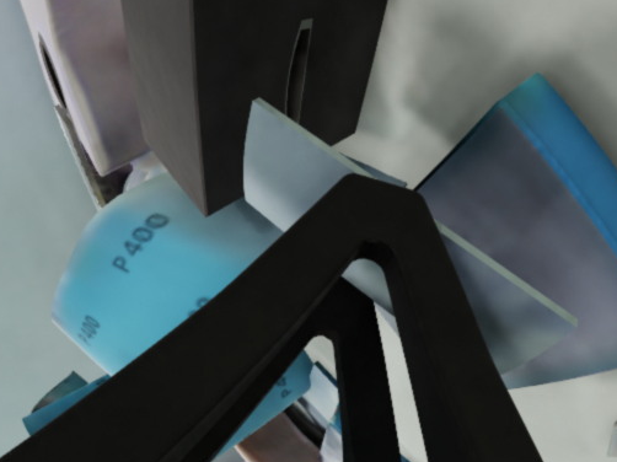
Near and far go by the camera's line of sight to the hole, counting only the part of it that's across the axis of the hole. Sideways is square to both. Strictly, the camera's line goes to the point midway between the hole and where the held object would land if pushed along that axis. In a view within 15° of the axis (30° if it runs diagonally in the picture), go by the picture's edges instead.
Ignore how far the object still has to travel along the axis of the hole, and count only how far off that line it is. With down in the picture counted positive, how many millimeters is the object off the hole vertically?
21.2 mm

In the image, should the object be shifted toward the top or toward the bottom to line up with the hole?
Toward the top

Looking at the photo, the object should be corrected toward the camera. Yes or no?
No

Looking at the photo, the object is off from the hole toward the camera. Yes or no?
Yes

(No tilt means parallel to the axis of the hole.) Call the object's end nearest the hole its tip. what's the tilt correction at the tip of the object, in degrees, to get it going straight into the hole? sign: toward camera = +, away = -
-8.3°

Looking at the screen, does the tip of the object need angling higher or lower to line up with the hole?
Higher
